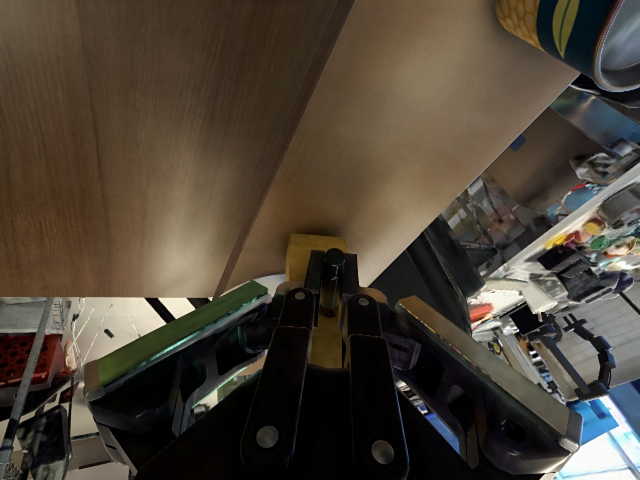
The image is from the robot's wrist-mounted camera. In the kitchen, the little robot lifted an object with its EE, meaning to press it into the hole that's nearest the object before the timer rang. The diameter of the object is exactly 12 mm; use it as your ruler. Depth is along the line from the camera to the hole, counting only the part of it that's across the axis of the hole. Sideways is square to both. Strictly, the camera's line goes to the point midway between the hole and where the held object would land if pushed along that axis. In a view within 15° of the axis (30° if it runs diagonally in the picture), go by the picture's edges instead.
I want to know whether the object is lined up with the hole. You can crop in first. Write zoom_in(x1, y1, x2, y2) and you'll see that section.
zoom_in(280, 250, 380, 350)
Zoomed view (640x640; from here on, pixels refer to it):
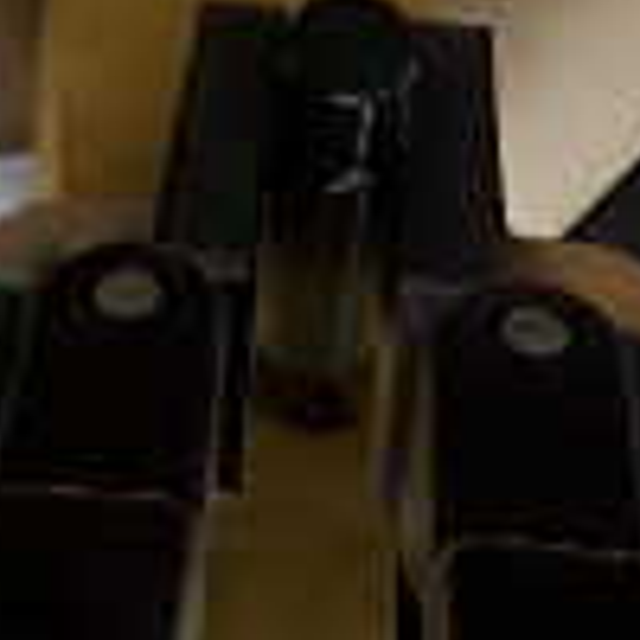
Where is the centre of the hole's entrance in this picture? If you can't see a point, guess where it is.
[310, 359]
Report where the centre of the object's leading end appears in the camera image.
[317, 319]
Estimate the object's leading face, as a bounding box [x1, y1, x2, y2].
[254, 260, 380, 380]
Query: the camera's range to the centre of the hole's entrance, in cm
18.8 cm
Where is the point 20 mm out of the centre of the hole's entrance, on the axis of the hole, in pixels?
[357, 249]
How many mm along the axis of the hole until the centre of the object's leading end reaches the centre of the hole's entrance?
2.6 mm
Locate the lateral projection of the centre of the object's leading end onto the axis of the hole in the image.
[316, 345]
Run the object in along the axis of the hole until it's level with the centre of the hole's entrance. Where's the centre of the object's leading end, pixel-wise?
[311, 332]
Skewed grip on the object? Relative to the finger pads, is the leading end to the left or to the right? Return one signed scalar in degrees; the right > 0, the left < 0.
1
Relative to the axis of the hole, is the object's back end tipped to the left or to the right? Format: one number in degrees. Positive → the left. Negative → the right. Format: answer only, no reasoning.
6
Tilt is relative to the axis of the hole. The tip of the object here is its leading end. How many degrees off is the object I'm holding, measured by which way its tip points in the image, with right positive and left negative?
6°
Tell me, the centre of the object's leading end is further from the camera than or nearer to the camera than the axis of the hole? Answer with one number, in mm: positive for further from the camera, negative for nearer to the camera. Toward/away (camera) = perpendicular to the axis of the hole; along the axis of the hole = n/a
2.7
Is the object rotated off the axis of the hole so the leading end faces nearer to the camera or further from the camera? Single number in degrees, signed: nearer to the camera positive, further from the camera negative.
-11
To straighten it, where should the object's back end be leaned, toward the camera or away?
It should be leaned away from the camera.
